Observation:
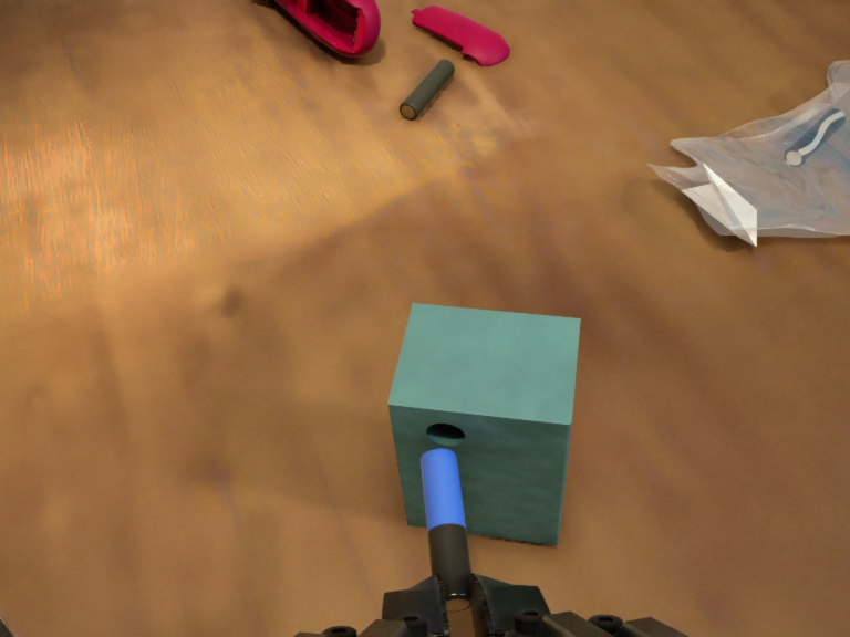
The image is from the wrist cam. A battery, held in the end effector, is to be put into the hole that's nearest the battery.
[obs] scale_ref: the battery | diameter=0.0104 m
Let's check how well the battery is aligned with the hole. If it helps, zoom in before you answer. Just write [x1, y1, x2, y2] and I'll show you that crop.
[360, 420, 540, 600]
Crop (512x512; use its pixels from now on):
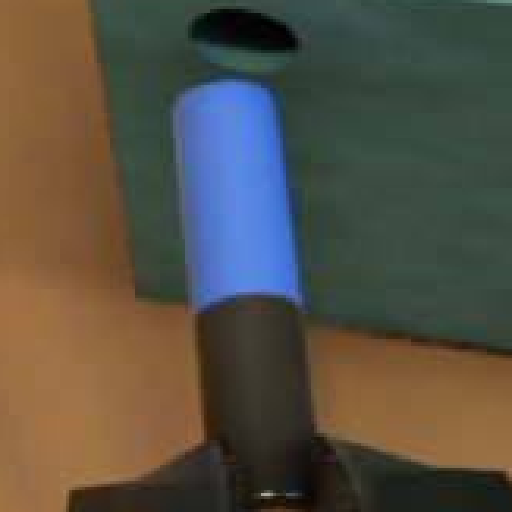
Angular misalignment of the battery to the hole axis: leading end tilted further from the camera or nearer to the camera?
Further
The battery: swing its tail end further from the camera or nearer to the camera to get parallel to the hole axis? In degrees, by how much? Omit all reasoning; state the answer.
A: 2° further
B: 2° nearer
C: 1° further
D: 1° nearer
A
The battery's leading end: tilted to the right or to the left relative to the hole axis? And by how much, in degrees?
Left, 15°
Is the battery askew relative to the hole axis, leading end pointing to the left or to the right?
Left
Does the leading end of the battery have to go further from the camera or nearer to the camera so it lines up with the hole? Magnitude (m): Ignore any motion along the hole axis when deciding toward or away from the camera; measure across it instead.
Nearer, 0.0030 m
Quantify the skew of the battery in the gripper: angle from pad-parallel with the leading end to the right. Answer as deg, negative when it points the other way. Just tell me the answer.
-3
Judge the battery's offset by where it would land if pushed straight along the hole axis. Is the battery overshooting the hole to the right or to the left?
left
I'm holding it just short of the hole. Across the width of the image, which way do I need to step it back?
To the right.
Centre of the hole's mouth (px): (244, 41)
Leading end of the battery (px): (222, 96)
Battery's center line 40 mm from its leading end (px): (265, 479)
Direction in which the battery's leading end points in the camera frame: [-0.09, -0.76, 0.65]
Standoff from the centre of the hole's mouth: 0.0050 m
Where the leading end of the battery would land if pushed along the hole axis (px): (230, 54)
